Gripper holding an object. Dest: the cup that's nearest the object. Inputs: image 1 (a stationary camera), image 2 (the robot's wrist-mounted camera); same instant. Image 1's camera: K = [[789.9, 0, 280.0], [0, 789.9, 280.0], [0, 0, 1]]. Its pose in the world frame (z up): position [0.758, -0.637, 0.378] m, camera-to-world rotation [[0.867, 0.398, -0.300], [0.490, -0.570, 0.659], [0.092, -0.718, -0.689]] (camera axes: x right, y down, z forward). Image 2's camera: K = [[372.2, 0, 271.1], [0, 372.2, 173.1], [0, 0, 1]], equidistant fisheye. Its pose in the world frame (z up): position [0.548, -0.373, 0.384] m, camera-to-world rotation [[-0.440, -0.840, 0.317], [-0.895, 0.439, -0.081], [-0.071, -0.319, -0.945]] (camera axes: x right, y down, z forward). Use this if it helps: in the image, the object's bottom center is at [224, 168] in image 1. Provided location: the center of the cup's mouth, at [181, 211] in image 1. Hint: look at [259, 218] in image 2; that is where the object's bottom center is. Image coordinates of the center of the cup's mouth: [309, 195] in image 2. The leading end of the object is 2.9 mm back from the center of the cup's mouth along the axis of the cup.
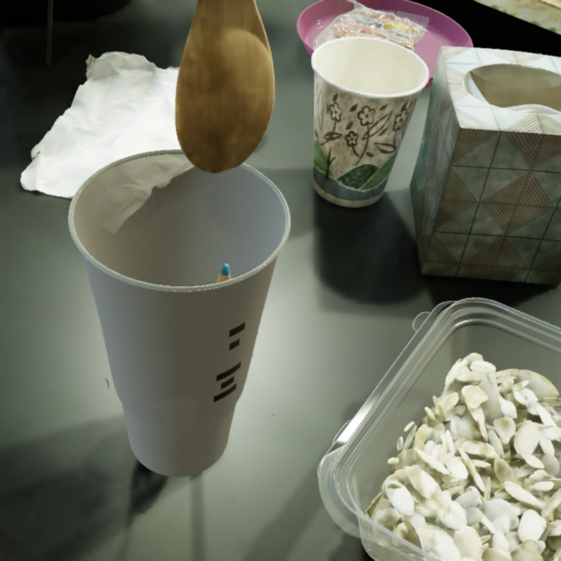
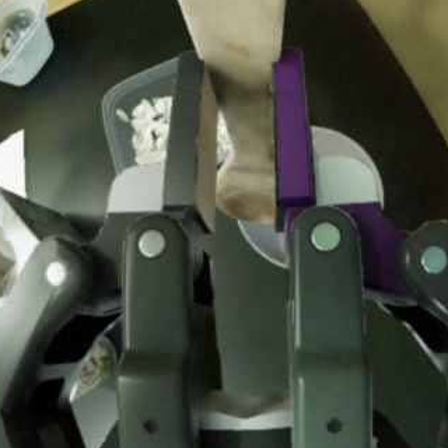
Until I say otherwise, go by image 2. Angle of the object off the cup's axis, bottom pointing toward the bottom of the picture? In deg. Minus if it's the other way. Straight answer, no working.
-1

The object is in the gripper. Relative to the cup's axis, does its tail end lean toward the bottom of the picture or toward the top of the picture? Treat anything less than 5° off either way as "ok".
ok

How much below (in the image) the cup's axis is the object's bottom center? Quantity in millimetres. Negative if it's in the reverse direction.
15.5

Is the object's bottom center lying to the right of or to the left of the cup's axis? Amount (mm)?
left, 31.9 mm

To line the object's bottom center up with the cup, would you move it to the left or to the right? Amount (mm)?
right, 31.9 mm

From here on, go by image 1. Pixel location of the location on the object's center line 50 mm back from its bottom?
[221, 75]

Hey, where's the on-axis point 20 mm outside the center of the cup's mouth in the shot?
[181, 175]

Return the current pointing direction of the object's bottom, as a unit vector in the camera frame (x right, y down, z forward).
[-0.03, 0.70, 0.71]

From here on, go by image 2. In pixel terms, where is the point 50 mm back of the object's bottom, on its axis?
[256, 199]

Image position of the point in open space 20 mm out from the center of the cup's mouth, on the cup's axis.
[310, 186]

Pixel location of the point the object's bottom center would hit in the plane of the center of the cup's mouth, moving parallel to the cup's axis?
[259, 219]

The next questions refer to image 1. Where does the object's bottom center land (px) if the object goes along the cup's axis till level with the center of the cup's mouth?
[224, 173]
